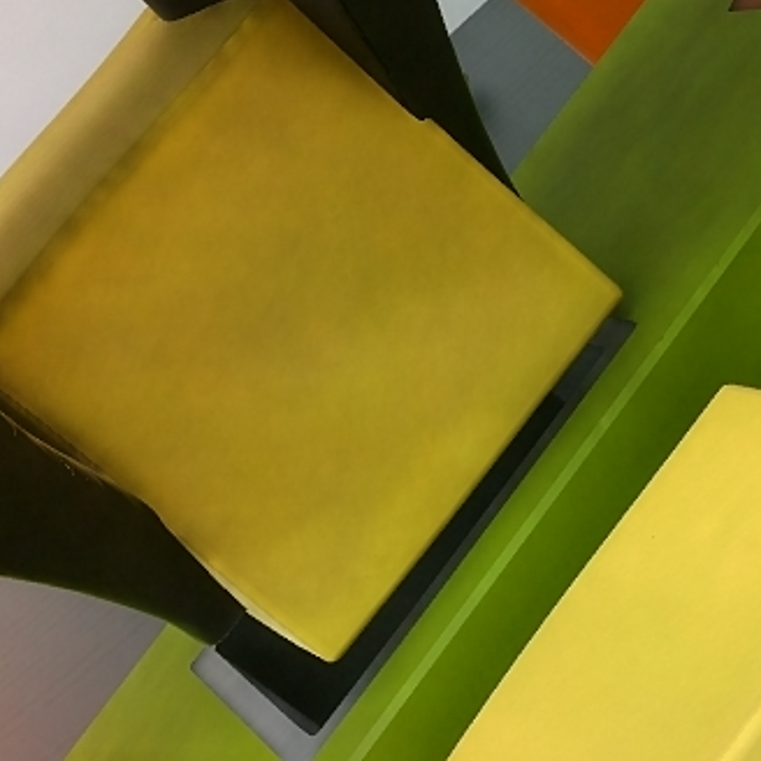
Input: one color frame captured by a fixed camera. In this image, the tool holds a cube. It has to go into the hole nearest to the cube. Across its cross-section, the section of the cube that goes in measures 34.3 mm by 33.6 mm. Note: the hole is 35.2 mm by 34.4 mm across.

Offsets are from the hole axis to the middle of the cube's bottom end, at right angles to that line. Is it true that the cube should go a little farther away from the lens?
Yes
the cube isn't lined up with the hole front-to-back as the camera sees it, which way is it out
forward, toward the camera
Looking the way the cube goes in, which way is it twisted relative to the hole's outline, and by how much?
Counterclockwise, 2°
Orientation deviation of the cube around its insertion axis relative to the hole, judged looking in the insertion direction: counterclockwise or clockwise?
counterclockwise
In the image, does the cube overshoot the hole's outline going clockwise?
No.
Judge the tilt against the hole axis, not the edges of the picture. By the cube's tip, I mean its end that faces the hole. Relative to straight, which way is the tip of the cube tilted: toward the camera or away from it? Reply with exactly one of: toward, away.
away
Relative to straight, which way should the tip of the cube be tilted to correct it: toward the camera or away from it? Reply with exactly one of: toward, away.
toward
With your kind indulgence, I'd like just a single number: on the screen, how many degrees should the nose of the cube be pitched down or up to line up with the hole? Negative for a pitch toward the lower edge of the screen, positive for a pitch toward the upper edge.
+2°
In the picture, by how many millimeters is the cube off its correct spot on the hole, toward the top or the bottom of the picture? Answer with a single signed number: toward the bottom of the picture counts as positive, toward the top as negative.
-4.0 mm
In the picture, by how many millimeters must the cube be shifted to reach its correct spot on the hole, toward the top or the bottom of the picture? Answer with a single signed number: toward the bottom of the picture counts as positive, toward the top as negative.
+4.0 mm
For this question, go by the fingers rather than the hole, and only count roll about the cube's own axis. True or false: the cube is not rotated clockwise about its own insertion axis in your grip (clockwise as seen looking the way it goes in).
False
